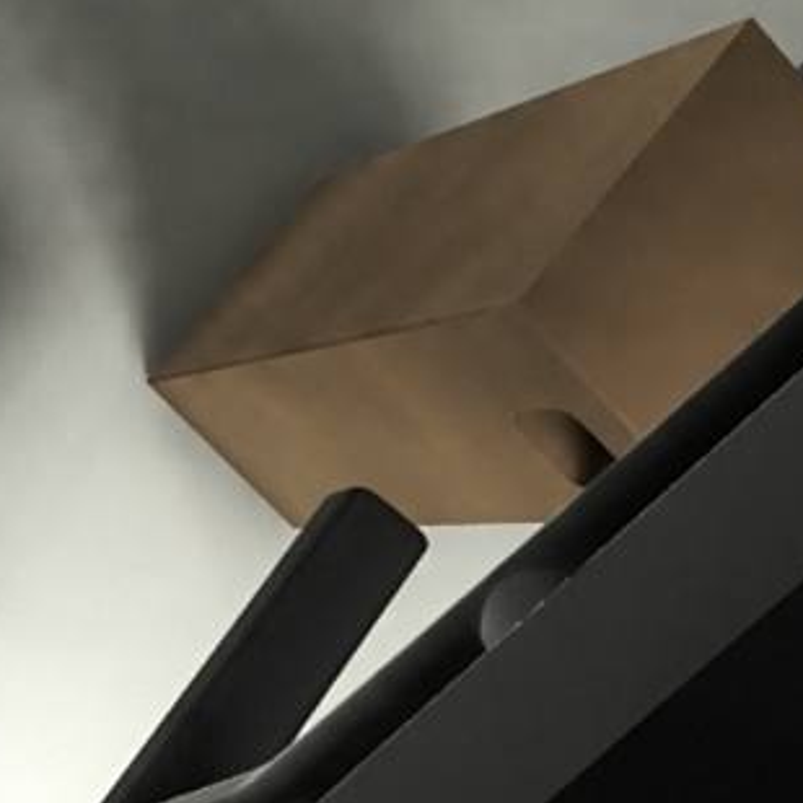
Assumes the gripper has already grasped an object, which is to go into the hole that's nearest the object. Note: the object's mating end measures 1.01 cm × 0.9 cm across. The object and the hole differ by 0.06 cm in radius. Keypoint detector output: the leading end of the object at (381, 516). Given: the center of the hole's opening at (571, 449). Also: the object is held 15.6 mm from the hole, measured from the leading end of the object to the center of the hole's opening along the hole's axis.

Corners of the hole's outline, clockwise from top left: (503, 413), (567, 406), (642, 486), (575, 489)
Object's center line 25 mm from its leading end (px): (220, 739)
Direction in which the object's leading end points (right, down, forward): [0.58, -0.77, 0.26]
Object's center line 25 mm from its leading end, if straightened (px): (207, 729)
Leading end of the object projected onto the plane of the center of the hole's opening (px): (484, 389)
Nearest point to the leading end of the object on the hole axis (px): (468, 578)
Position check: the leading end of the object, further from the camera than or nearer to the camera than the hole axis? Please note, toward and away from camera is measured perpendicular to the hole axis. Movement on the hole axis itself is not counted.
Further
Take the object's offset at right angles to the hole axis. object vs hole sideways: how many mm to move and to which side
9.5 mm, right
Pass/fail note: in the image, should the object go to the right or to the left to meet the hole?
To the right
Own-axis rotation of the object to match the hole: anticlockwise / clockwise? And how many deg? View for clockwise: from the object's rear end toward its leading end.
Clockwise, 7°
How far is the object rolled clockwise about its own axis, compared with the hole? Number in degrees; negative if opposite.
-7
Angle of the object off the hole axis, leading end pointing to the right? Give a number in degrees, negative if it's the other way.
-3
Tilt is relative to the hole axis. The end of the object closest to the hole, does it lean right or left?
It leans left.
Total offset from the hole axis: 9.6 mm
